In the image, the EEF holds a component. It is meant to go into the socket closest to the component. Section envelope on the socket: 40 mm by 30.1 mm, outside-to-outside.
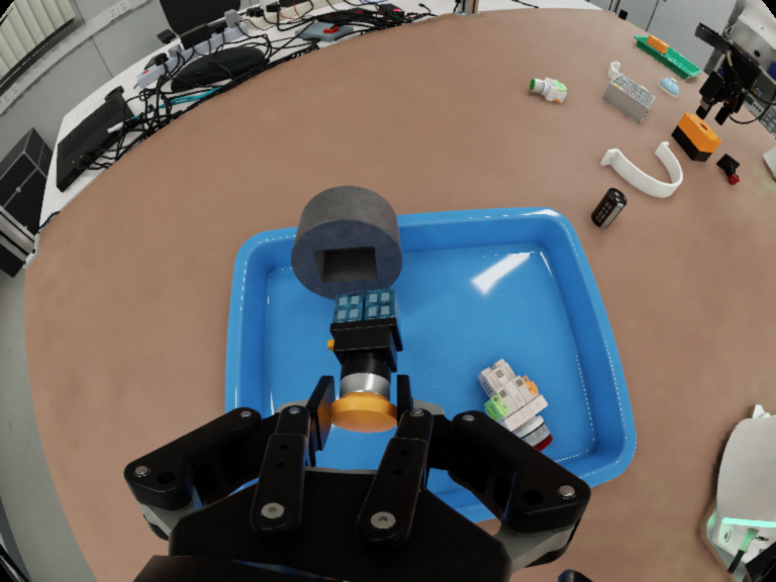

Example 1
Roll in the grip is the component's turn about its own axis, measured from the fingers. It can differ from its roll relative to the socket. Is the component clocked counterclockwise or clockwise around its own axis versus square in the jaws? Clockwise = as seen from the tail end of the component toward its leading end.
counterclockwise

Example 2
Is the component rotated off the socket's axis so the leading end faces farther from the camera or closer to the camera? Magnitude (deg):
0°

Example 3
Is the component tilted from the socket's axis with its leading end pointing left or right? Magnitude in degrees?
right, 4°

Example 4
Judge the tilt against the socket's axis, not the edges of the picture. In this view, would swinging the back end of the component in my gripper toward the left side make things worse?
Yes

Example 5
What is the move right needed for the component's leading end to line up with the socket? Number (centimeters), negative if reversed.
-1.53

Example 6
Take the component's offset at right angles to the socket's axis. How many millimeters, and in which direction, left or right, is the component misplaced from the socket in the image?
15.3 mm, right

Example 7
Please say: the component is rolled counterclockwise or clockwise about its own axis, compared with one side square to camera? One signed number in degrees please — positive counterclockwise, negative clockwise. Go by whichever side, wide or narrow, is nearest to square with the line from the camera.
15

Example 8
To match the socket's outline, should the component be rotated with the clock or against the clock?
with

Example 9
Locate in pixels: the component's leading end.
[369, 298]

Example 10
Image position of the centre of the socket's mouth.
[346, 265]

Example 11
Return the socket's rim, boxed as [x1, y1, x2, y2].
[313, 245, 377, 282]

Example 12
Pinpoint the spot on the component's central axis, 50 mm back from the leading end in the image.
[365, 371]

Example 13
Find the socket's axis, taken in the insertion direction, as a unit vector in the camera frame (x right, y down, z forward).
[-0.06, -0.74, 0.67]

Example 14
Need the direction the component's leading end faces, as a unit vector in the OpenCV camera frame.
[0.01, -0.74, 0.67]

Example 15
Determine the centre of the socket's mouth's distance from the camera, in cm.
22.1 cm

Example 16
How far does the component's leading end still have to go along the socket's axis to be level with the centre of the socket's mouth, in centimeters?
2.99 cm

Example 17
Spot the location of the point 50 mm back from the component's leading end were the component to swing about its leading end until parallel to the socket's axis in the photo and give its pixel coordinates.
[371, 371]

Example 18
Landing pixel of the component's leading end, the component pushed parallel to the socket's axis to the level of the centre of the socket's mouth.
[369, 265]

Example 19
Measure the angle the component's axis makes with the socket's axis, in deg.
4°
